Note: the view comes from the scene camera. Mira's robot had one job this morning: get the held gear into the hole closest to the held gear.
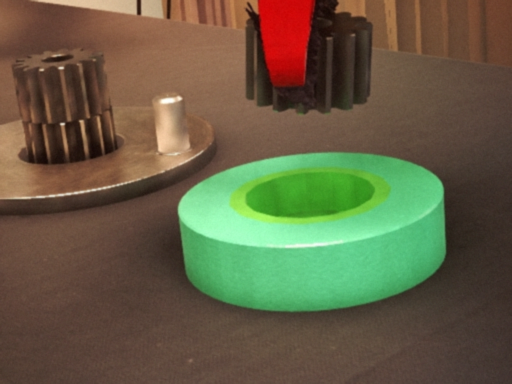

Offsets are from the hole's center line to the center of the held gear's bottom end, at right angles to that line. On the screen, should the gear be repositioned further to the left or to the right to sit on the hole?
It should be repositioned further to the left.

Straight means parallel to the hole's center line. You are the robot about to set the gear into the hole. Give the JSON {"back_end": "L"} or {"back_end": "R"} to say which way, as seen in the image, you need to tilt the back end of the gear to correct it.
{"back_end": "L"}

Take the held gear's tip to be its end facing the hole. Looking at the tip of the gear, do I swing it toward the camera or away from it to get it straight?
Toward

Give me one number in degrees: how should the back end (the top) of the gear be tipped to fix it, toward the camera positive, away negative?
-2°

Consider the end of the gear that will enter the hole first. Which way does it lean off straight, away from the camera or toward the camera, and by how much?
Away from the camera, 2°
